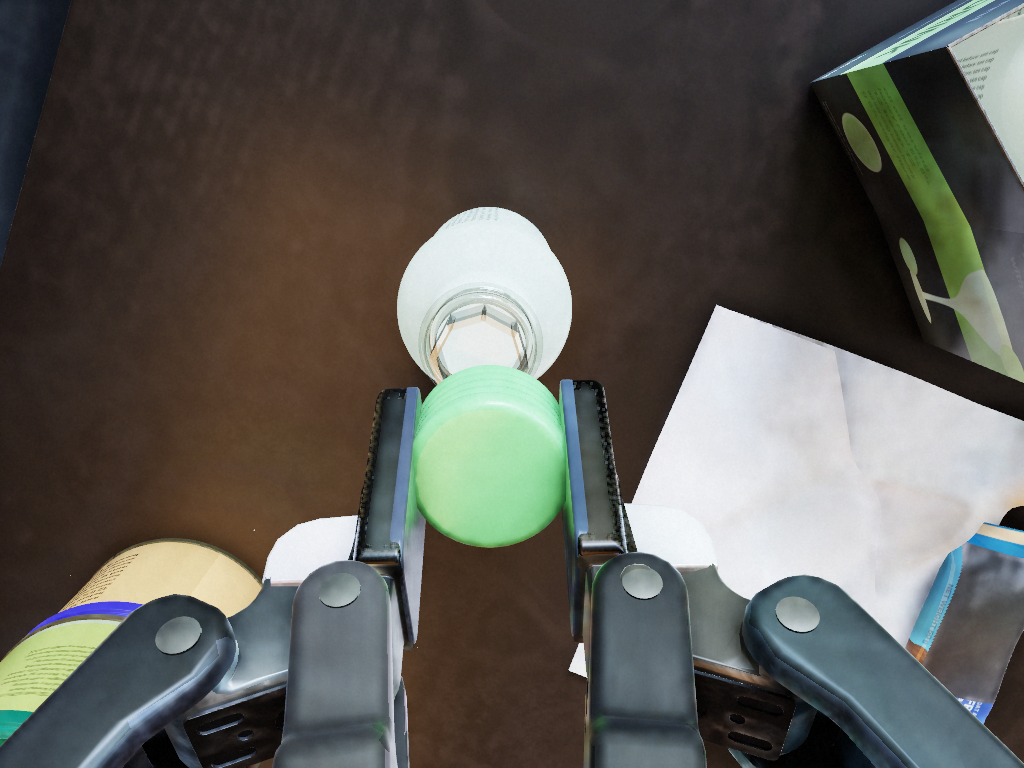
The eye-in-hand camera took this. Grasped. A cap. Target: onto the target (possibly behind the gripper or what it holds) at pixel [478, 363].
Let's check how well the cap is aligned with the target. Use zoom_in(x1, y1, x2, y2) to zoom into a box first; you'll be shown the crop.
zoom_in(350, 300, 670, 620)
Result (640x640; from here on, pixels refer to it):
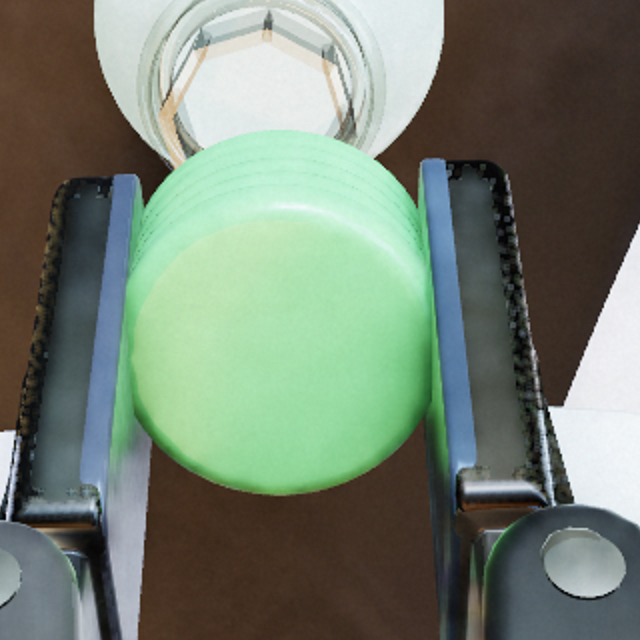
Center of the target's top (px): (257, 127)
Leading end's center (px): (281, 267)
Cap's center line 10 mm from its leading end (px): (280, 315)
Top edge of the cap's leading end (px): (280, 124)
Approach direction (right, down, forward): [-0.01, -0.24, 0.97]
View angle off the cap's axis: 22 deg
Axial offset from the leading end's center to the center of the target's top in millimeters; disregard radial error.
Can't tell exactly when looking along the axis: probably 21 to 40 mm. A look from the side would help.
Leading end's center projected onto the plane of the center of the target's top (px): (285, 171)
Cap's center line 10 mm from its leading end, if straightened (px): (280, 303)
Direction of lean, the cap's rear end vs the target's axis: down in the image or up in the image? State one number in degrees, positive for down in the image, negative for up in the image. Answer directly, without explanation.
+6
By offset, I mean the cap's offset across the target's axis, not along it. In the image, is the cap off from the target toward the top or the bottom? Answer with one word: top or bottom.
bottom
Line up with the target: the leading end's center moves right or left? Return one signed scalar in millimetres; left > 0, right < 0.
+2.8
